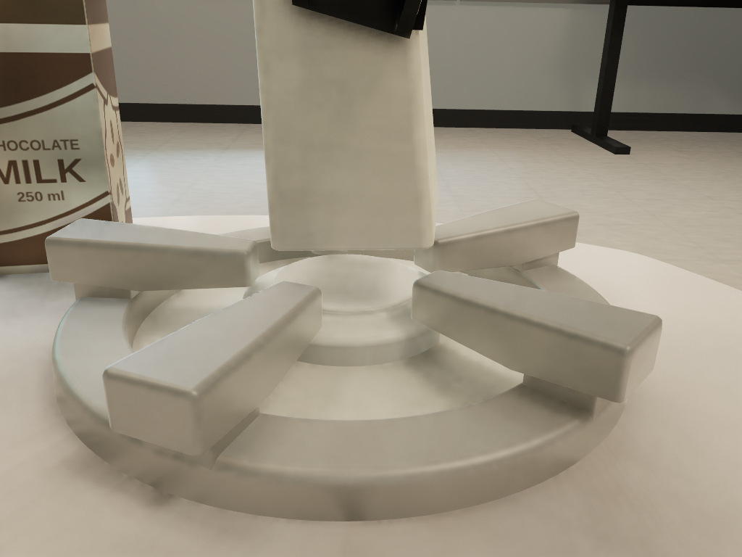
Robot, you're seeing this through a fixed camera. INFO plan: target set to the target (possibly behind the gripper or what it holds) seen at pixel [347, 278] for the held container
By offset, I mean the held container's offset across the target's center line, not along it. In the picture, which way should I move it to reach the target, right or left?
left
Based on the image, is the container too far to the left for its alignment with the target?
No
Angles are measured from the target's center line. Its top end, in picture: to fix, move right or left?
right
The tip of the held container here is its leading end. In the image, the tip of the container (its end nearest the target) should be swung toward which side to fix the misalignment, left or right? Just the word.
left
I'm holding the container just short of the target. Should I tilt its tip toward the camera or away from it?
Toward the camera.
